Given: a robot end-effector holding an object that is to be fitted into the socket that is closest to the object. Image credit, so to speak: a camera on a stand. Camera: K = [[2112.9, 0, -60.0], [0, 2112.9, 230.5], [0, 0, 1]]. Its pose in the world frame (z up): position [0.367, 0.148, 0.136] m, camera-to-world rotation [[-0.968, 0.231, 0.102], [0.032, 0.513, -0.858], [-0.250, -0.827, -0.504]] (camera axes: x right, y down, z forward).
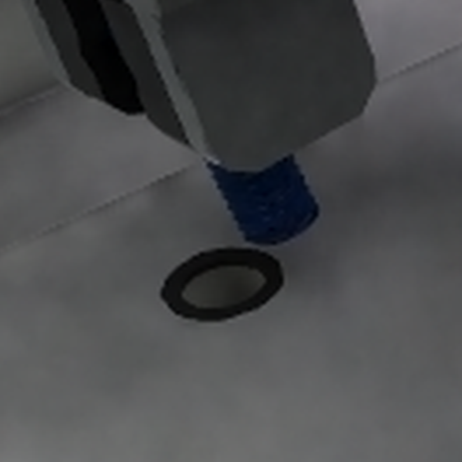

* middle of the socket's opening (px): (222, 282)
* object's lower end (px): (282, 224)
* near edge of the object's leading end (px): (285, 243)
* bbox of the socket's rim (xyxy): [180, 258, 265, 308]
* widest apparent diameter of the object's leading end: 82 px
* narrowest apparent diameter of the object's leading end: 35 px
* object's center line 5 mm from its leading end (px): (262, 185)
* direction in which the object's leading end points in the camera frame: [0.47, 0.80, 0.37]
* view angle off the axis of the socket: 56.5°
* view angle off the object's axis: 64.3°
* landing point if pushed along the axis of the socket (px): (288, 253)
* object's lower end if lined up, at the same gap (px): (215, 253)
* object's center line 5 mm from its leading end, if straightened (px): (273, 183)

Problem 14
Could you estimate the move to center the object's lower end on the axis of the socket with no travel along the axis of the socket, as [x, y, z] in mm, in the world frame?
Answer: [7.3, 2.5, 0.0]

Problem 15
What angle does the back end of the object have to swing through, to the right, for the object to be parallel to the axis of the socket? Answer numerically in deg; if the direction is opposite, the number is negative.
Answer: 13.5

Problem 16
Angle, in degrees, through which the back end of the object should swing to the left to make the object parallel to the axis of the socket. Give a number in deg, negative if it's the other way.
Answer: -13.5

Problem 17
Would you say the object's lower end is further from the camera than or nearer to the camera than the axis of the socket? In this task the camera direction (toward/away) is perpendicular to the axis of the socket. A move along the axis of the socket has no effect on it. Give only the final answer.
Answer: further

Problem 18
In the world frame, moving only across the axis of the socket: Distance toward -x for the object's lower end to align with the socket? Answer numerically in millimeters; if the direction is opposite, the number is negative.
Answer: -7

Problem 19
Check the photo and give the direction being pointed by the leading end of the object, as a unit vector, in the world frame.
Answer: [-0.23, 0.11, -0.97]

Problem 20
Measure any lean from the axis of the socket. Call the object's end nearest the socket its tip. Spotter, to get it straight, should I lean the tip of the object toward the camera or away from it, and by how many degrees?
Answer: Away from the camera, 6.1°

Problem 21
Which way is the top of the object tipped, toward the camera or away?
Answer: away

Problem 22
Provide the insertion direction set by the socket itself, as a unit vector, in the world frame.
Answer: [0.00, 0.00, -1.00]

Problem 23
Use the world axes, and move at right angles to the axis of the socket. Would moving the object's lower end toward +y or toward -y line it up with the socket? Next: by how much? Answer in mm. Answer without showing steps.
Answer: 2 mm +y
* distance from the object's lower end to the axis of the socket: 8 mm
